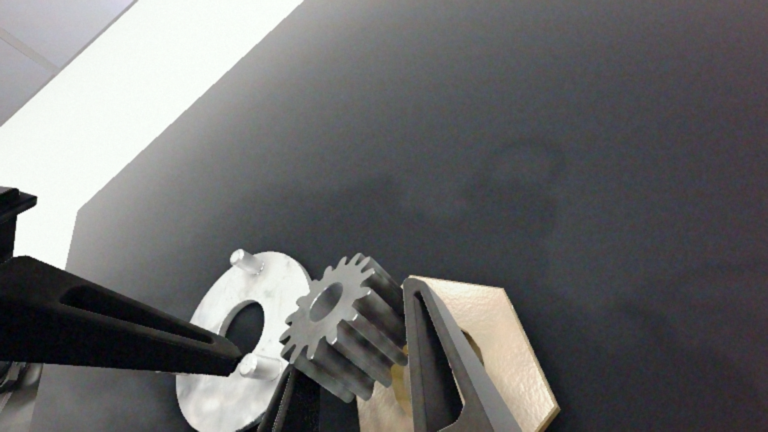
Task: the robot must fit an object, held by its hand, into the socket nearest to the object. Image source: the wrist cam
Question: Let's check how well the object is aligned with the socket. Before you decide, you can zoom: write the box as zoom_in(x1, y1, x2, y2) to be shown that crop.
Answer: zoom_in(270, 182, 520, 432)
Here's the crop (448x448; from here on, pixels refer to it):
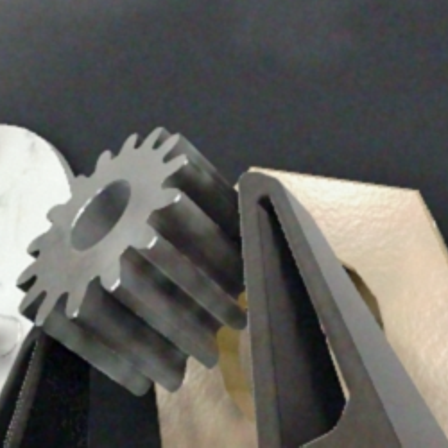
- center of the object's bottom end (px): (185, 287)
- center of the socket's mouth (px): (295, 336)
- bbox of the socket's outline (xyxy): [215, 246, 387, 441]
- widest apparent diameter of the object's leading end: 220 px
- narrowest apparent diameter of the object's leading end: 128 px
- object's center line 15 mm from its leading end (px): (136, 245)
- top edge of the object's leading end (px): (235, 200)
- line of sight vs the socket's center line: 20 deg
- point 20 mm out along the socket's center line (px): (266, 324)
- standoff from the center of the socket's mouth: 43.3 mm
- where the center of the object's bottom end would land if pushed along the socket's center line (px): (263, 319)
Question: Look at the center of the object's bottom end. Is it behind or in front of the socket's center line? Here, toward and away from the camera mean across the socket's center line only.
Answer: behind
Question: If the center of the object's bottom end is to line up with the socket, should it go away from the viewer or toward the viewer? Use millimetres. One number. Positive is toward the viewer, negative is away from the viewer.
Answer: 9.4
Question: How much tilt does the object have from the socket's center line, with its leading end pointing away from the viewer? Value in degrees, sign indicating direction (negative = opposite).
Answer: -22
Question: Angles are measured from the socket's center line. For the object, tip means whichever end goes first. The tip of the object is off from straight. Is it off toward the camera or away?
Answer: toward
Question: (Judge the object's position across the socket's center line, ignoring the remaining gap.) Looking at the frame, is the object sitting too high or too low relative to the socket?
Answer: Too high
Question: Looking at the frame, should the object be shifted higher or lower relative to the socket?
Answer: Lower
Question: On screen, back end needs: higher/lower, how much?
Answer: Lower, 14°
